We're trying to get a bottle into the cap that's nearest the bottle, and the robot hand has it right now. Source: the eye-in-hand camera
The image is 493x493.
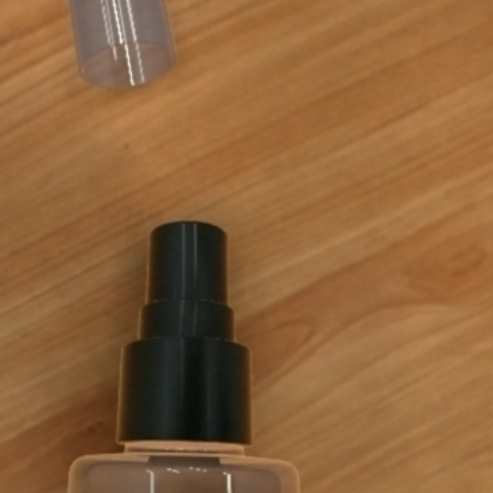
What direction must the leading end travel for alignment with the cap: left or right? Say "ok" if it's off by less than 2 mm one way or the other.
Left
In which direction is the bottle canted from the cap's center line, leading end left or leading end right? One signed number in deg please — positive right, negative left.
11
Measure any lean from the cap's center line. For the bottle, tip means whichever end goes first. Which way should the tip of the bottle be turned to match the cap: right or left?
Left
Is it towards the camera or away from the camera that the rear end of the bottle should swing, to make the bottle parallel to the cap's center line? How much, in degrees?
Away, 13°
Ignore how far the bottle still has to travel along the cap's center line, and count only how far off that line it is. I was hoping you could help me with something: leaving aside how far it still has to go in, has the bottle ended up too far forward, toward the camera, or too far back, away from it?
forward
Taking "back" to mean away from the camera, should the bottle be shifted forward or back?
back
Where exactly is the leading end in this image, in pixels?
(188, 234)
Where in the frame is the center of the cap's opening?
(127, 66)
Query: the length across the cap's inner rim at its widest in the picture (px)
91 px
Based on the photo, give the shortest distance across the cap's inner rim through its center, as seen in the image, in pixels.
41 px
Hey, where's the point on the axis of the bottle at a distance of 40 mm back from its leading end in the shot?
(184, 461)
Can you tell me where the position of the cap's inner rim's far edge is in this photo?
(132, 85)
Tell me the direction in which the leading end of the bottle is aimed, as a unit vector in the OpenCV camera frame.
[0.02, -0.94, 0.33]
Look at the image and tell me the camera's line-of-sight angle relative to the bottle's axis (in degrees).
68°
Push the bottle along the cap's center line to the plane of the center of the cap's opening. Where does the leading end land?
(156, 57)
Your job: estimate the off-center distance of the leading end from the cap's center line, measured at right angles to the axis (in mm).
6.0 mm
